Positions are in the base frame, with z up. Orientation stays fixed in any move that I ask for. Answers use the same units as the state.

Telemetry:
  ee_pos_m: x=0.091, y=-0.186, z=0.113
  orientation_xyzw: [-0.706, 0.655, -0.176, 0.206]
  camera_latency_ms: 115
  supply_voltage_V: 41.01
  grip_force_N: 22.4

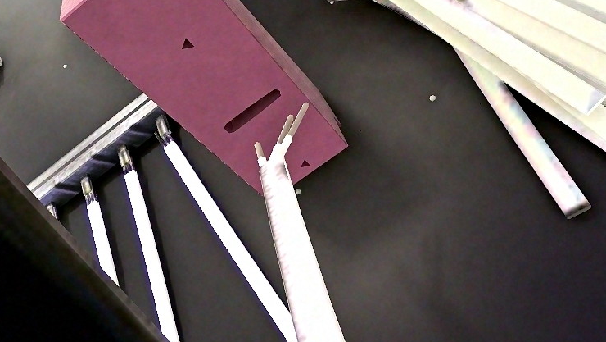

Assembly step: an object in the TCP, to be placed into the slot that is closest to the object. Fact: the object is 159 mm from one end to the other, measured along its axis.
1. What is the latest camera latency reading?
115 ms

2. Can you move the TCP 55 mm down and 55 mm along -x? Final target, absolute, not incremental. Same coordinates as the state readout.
x=0.036, y=-0.186, z=0.058
